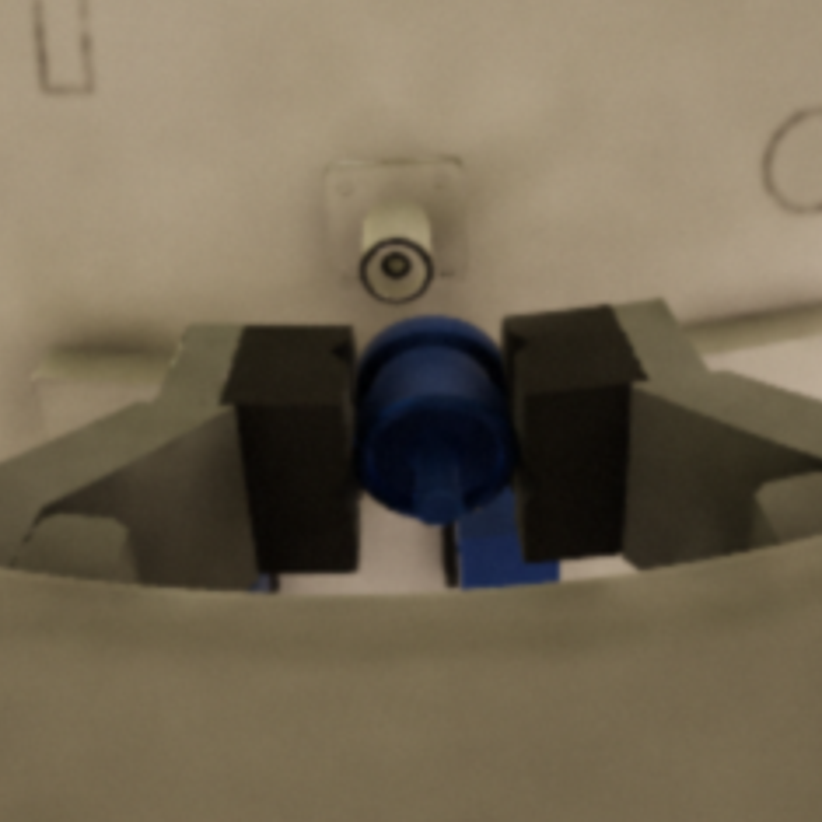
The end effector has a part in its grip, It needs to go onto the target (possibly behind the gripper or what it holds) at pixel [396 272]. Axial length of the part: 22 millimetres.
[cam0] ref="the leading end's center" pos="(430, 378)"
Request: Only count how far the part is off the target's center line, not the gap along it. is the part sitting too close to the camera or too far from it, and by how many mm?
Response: too far from the camera, 3 mm

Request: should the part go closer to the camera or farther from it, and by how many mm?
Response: closer to the camera, 3 mm
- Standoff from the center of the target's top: 20 mm
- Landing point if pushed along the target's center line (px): (425, 295)
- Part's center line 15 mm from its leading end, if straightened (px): (435, 462)
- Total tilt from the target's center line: 0.1°
